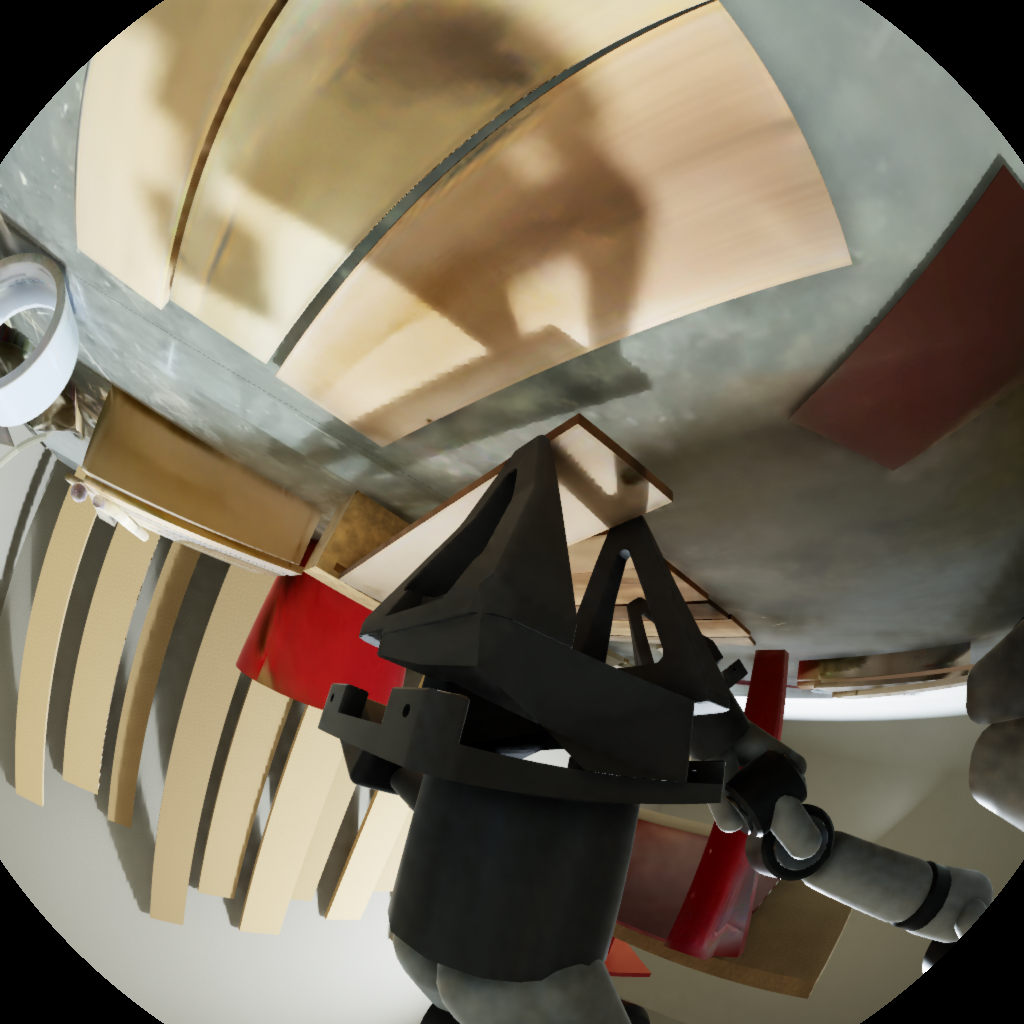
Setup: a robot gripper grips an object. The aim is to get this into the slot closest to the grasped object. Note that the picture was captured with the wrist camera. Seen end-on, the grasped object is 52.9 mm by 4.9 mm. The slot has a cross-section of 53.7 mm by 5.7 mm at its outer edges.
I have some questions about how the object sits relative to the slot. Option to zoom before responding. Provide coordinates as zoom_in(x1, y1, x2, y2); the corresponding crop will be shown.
zoom_in(310, 520, 450, 660)
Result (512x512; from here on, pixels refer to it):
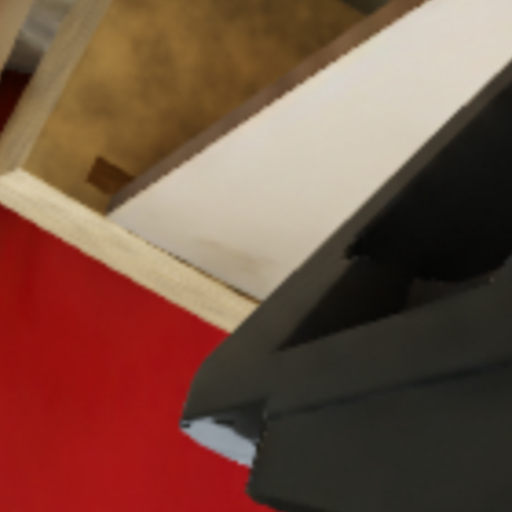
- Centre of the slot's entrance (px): (206, 236)
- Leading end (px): (222, 269)
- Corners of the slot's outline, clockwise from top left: (98, 155), (324, 286), (312, 311), (84, 181)
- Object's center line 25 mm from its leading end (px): (271, 243)
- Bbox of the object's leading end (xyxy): [101, 196, 339, 336]
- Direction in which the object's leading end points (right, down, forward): [-0.63, 0.34, 0.69]
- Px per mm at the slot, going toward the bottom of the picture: 5.1
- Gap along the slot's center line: 0.5 mm
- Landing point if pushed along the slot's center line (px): (222, 269)
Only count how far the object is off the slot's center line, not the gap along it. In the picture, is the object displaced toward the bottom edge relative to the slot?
Yes
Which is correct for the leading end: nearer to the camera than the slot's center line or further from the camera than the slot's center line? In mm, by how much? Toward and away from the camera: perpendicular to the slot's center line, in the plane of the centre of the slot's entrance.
2.6 mm further
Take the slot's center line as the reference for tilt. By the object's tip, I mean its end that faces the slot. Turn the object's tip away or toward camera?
away
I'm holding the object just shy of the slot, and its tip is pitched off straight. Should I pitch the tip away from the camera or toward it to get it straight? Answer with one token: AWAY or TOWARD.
AWAY
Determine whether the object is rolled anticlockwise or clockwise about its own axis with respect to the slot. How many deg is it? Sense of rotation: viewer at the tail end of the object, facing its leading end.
2 deg anticlockwise
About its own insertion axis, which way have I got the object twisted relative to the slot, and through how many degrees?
Counterclockwise, through 2 degrees.
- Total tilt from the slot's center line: 10 deg
